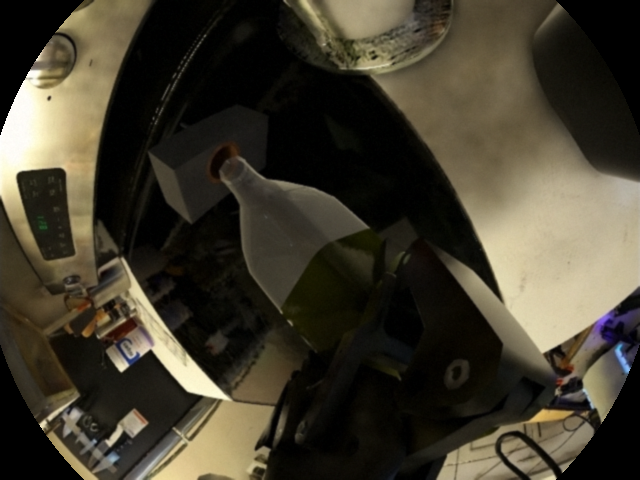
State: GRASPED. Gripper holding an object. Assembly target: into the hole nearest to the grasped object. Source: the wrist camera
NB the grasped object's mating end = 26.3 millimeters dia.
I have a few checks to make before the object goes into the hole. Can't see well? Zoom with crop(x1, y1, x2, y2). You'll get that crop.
crop(170, 100, 320, 250)
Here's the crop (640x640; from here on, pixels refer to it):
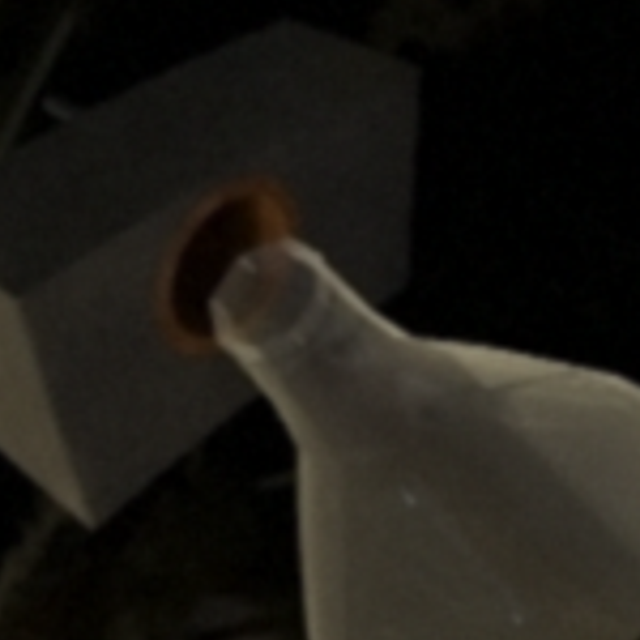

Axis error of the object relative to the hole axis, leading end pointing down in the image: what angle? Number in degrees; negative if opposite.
-11

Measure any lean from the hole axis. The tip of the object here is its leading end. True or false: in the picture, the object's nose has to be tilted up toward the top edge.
False

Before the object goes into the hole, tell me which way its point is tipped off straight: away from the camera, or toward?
Away

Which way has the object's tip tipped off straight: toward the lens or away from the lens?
Away from the lens, by 12°.

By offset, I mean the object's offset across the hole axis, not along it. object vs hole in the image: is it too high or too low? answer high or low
low

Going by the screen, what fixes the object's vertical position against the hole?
Bring it higher

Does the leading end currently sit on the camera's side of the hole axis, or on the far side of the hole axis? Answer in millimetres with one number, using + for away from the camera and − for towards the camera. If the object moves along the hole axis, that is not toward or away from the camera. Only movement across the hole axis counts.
3.0

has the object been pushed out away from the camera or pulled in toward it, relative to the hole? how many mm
pushed out away from the camera, 3.0 mm
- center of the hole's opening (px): [231, 267]
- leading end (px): [267, 296]
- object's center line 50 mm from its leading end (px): [407, 447]
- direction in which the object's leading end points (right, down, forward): [-0.67, -0.66, 0.34]
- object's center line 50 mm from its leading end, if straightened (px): [468, 416]
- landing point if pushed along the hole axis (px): [235, 278]
